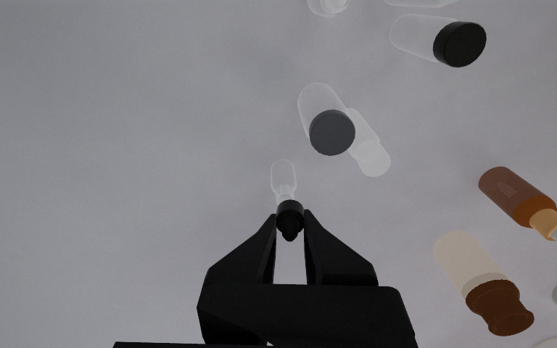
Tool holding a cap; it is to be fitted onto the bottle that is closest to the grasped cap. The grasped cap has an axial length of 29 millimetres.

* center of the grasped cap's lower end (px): x=290, y=211
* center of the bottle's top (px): x=285, y=200
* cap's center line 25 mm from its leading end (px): x=290, y=233
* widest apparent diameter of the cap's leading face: 28 px
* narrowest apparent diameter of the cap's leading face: 24 px
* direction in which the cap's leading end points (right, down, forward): [0.04, -0.39, 0.92]
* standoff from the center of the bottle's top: 16.3 mm
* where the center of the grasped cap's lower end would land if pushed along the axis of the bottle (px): x=288, y=197
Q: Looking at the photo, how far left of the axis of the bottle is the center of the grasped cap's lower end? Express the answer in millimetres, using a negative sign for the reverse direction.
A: -2.6
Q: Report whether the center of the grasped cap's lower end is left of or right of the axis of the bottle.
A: right
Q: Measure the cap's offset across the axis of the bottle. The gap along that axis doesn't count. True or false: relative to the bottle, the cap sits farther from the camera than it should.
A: False
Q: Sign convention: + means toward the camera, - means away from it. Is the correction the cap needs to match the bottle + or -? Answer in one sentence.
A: The correction is -.
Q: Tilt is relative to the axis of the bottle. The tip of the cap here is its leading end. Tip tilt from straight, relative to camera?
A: 9° away from the camera.
